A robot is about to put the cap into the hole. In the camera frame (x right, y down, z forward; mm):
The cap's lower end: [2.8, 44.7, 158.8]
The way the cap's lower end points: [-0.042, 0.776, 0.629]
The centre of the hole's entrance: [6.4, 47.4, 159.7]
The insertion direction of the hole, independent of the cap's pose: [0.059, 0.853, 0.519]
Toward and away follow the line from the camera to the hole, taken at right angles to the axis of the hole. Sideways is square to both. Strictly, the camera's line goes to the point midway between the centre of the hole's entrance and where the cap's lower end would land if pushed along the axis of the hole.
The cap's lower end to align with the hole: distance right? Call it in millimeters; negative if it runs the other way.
3.4
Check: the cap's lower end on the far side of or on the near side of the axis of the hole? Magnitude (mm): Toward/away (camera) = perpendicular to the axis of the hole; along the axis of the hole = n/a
0.7 mm to the far side
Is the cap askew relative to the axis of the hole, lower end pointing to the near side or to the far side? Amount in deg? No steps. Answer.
8° to the far side
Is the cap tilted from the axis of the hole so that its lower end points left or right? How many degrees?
6° left
